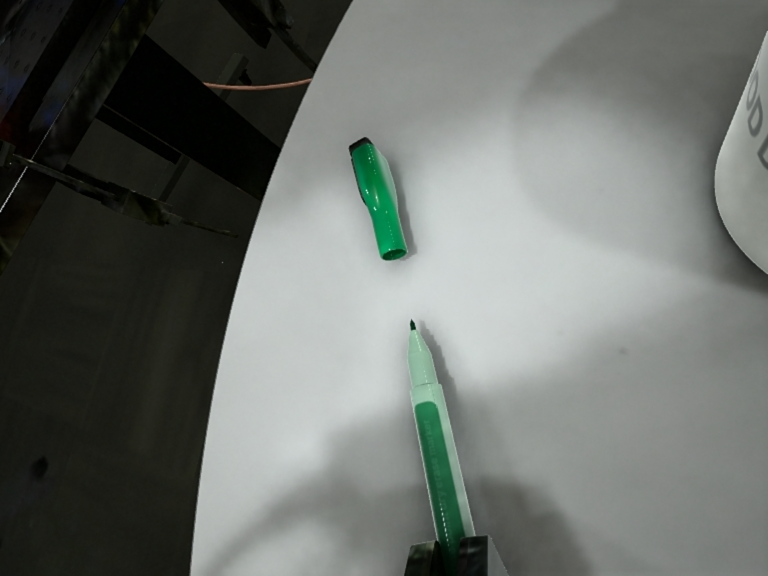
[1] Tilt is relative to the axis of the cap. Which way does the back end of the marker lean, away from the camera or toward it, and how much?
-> Toward the camera, 11 degrees.

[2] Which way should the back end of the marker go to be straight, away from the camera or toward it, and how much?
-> Away from the camera, 11 degrees.

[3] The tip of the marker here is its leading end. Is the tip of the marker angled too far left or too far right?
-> Too far right

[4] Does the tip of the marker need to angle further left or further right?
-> Further left
